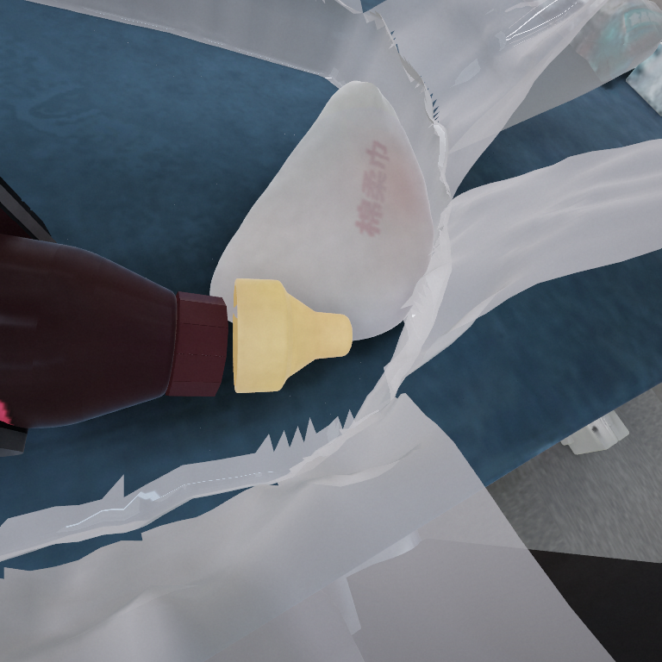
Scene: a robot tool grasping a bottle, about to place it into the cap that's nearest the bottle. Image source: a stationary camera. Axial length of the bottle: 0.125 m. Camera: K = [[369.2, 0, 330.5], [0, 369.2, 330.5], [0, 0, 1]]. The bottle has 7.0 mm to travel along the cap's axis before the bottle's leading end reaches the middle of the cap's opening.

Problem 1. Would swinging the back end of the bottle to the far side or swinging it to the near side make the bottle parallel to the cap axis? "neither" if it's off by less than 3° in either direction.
Far side
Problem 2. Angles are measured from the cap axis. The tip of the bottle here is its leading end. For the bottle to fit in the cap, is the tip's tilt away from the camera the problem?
Yes
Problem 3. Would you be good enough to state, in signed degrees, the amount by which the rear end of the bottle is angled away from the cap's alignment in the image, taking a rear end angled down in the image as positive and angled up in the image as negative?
-5.3°
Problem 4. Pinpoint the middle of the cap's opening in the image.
[235, 335]
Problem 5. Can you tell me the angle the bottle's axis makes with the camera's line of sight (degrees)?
78.6°
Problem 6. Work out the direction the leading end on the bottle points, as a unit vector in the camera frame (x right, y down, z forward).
[0.87, 0.10, 0.48]
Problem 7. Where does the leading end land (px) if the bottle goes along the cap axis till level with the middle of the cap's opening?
[234, 346]
